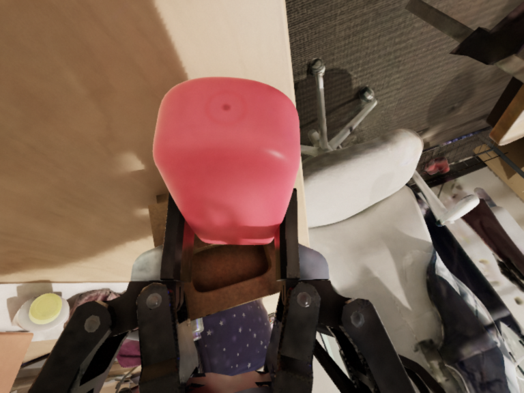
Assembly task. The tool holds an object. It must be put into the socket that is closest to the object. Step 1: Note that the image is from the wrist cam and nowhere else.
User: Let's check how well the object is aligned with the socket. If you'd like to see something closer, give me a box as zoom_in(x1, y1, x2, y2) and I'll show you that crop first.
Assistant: zoom_in(80, 60, 360, 340)
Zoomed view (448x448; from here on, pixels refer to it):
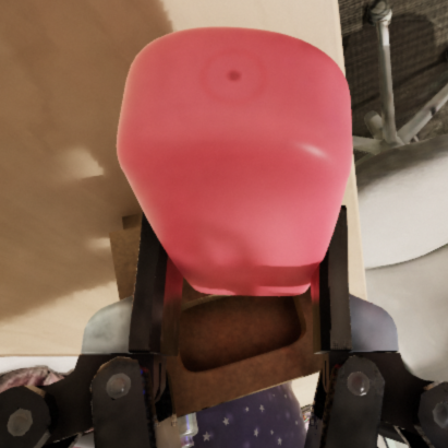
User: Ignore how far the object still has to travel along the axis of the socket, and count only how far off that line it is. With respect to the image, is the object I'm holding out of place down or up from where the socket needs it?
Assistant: up
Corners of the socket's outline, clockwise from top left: (166, 306), (291, 273), (311, 339), (180, 379)
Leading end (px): (251, 266)
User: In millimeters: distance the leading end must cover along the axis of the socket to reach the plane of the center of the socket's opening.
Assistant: Hard to tell from nearly end-on: roughly 0 to 11 mm. A side view would help.
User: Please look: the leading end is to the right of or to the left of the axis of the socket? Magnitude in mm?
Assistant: 3.3 mm right
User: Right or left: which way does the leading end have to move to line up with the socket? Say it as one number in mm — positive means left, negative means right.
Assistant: 3.3
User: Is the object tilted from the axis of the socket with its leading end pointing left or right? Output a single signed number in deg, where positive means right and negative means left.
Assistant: 3
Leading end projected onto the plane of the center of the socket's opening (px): (250, 268)
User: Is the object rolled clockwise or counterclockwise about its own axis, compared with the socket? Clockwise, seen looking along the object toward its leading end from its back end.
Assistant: Clockwise
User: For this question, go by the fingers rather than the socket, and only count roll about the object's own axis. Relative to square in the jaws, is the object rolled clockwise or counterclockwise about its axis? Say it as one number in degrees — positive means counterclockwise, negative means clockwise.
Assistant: -1
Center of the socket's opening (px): (239, 323)
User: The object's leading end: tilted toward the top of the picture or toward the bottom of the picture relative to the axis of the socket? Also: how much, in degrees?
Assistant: 1° up
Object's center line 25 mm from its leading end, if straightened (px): (254, 247)
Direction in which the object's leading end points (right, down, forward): [-0.07, 0.33, 0.94]
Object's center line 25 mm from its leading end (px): (249, 248)
